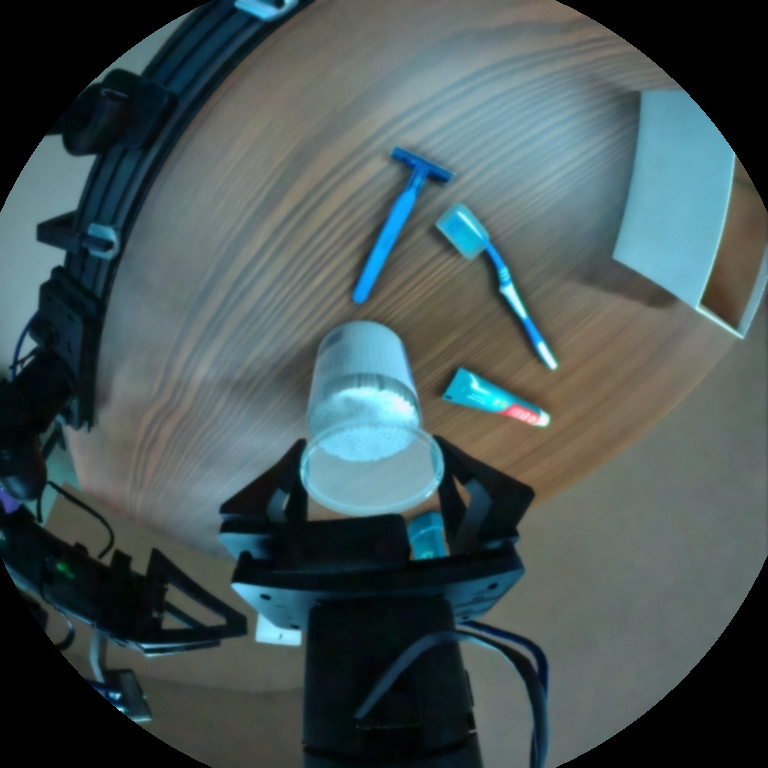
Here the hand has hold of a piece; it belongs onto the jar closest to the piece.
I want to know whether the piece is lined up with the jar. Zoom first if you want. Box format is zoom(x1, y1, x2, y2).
zoom(300, 370, 500, 570)
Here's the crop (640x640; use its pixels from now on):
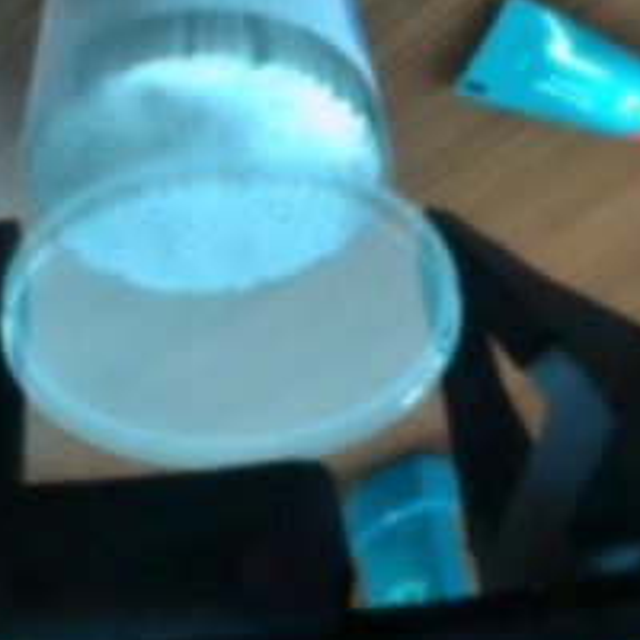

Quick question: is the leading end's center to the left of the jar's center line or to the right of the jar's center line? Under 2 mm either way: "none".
right

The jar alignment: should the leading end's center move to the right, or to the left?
left
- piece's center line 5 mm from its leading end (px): [232, 347]
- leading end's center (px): [231, 325]
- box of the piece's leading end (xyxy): [3, 150, 456, 446]
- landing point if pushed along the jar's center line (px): [221, 192]
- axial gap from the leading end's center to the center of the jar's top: 32 mm

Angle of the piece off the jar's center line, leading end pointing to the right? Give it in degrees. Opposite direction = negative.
1

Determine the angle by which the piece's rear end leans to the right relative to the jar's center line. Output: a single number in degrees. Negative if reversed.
-1
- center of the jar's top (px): [207, 192]

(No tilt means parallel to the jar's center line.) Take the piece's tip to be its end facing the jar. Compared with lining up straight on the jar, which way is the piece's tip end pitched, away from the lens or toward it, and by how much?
Away from the lens, 6°

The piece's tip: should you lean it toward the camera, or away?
toward
